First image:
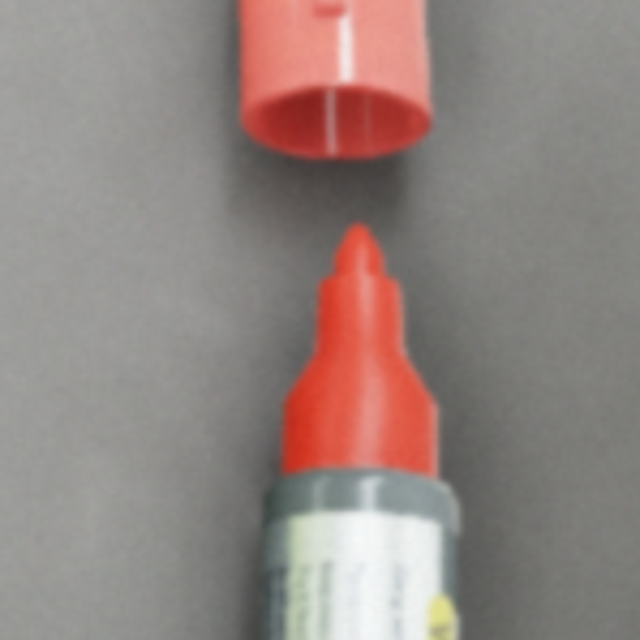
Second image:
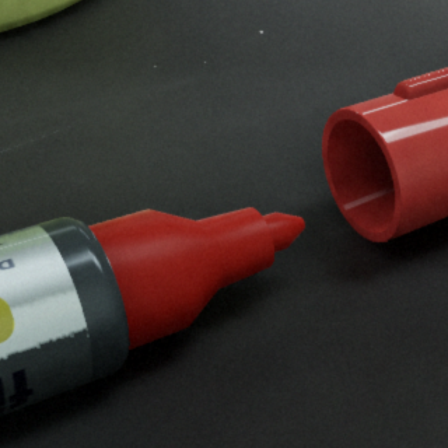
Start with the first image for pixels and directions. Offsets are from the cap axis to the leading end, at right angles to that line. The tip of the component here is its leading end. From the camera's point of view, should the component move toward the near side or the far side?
Toward the near side.
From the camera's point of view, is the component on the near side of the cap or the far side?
The far side.
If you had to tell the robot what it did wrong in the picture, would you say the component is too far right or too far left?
I'd say it's too far right.
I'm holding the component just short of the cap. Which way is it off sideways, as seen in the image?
Right.
